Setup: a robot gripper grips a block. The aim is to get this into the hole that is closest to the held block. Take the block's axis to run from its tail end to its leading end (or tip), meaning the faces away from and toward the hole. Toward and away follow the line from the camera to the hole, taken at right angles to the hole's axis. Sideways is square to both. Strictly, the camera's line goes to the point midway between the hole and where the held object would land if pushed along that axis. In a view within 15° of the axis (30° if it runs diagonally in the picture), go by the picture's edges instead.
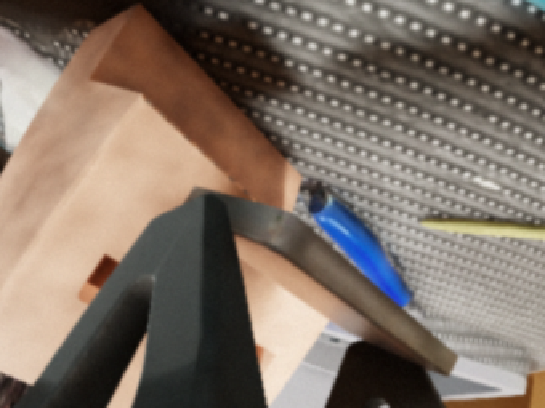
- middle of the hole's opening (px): [191, 332]
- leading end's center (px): [279, 273]
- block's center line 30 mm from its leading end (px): [395, 319]
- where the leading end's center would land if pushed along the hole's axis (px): [230, 242]

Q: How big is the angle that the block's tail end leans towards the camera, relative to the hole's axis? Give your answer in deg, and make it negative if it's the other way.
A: 7

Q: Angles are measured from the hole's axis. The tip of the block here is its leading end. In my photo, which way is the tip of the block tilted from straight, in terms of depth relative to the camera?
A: Away from the camera

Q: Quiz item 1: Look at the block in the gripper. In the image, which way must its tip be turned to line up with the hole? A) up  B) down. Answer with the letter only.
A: A

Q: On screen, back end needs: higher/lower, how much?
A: Lower, 5°
